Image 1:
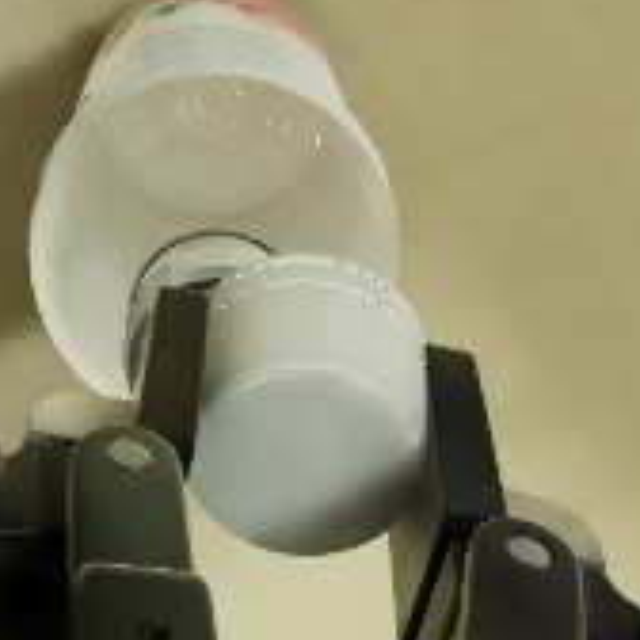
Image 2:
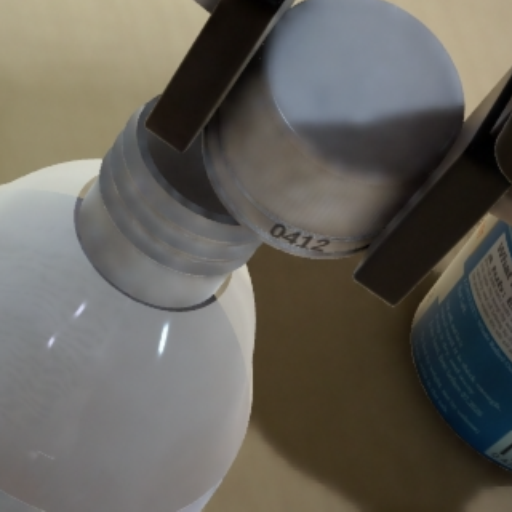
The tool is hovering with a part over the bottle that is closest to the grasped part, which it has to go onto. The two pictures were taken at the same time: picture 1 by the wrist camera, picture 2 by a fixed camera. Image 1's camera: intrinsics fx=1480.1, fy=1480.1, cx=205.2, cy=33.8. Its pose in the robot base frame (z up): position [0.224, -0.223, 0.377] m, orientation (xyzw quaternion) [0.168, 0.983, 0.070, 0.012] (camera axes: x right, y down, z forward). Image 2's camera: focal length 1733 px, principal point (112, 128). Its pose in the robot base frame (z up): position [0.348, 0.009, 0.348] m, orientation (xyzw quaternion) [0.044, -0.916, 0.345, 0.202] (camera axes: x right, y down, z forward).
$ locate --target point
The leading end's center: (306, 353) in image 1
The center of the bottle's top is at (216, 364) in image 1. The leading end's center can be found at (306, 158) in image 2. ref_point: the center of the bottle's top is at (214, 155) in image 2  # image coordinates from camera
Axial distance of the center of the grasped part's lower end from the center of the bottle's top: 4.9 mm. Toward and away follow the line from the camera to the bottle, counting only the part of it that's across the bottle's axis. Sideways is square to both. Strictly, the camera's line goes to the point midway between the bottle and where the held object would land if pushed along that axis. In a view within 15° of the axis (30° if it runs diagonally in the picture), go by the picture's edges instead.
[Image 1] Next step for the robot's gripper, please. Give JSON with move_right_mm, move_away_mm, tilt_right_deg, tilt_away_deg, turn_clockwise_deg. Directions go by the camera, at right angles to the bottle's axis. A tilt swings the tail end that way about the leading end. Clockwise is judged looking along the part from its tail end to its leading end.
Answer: {"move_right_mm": -12.4, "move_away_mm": 2.2, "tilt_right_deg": 6, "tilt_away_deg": -15, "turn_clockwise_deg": 0}

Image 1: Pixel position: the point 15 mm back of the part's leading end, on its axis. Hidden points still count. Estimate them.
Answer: (304, 423)

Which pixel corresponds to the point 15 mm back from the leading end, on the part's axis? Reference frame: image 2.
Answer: (344, 110)

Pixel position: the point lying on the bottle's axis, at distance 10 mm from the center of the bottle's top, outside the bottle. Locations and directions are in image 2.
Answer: (245, 113)

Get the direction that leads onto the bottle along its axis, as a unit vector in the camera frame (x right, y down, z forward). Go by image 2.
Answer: [-0.40, 0.61, 0.68]

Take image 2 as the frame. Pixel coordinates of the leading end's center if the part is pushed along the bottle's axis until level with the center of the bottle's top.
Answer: (291, 177)

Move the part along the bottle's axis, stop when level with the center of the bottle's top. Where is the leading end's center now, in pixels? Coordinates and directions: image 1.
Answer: (303, 341)

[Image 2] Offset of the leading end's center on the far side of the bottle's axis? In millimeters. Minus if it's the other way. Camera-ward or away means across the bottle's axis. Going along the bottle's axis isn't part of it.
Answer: 6.3

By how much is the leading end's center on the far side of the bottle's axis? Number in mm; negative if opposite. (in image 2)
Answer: 6.3

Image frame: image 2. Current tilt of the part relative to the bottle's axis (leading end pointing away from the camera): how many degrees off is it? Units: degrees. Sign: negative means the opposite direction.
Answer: 16
